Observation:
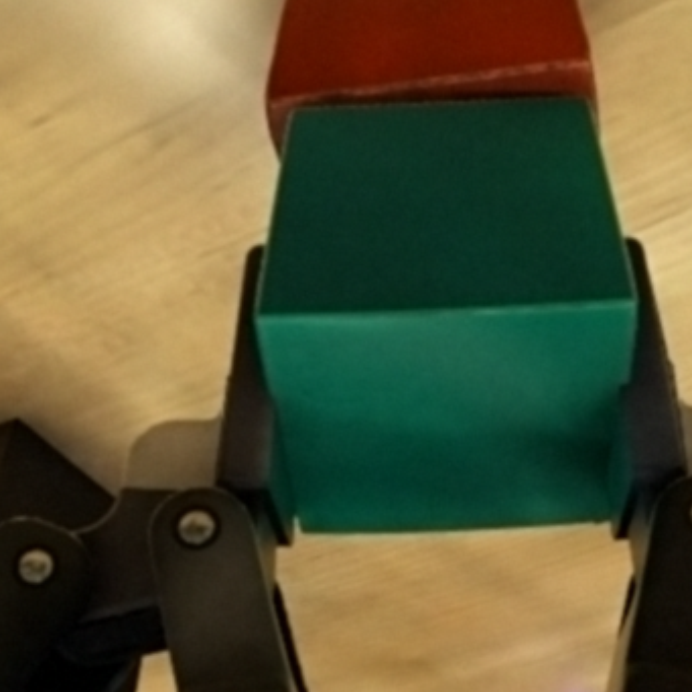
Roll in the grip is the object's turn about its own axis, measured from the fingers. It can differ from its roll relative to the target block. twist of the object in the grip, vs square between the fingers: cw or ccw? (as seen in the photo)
ccw
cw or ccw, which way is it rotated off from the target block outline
cw
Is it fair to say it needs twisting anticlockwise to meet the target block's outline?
Yes
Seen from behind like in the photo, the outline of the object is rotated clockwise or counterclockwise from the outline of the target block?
clockwise
